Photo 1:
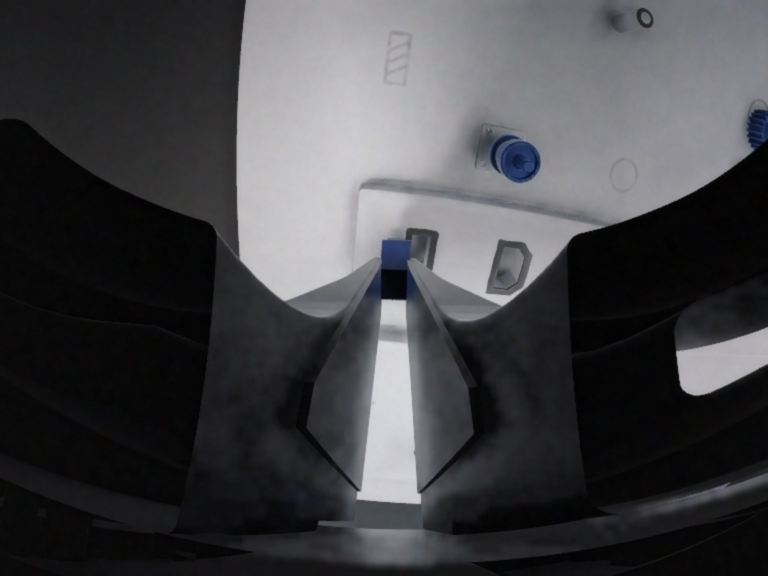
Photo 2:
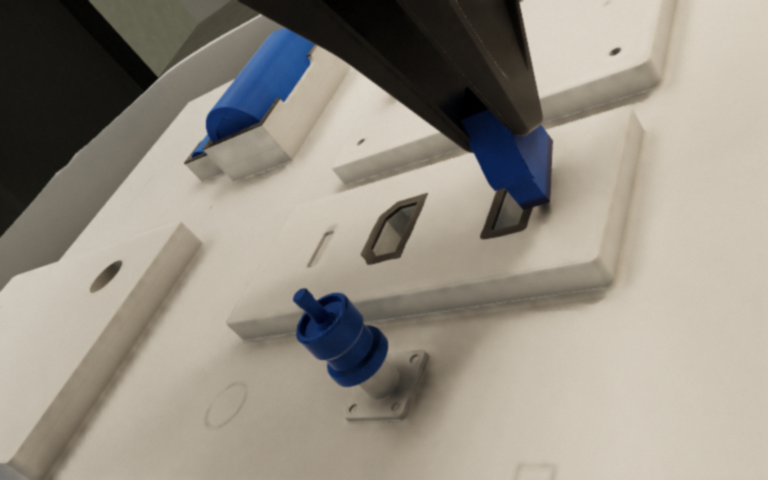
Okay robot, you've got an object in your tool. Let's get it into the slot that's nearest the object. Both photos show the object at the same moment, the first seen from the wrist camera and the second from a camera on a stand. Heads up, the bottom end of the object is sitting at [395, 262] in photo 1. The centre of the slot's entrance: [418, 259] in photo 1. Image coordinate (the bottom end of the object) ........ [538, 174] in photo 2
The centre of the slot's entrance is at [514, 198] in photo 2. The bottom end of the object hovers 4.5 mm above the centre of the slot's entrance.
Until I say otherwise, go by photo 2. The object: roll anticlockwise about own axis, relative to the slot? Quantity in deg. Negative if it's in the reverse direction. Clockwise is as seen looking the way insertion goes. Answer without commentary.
6
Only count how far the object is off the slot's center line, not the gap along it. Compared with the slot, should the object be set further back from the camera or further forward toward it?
Further back
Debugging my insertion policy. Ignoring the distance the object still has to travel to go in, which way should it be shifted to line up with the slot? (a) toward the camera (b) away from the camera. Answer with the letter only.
b
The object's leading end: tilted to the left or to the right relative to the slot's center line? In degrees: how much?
right, 4 degrees
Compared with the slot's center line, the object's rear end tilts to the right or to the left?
left
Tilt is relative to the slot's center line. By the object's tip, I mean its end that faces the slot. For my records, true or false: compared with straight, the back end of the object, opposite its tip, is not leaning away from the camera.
True
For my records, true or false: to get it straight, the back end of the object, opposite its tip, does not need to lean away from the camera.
False
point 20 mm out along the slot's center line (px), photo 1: [421, 283]
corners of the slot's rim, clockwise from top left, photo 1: [412, 234], [432, 236], [423, 282], [405, 280]
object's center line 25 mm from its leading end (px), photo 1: [394, 283]
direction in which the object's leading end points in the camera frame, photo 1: [0.04, -0.32, 0.95]
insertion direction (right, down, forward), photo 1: [0.03, -0.48, 0.88]
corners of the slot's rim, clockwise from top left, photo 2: [510, 174], [537, 166], [518, 224], [490, 230]
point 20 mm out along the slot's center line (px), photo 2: [471, 134]
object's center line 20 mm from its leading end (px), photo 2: [493, 116]
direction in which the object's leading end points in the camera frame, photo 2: [0.59, 0.55, 0.59]
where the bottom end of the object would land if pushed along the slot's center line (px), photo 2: [547, 188]
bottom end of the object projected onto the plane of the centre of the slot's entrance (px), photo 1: [395, 257]
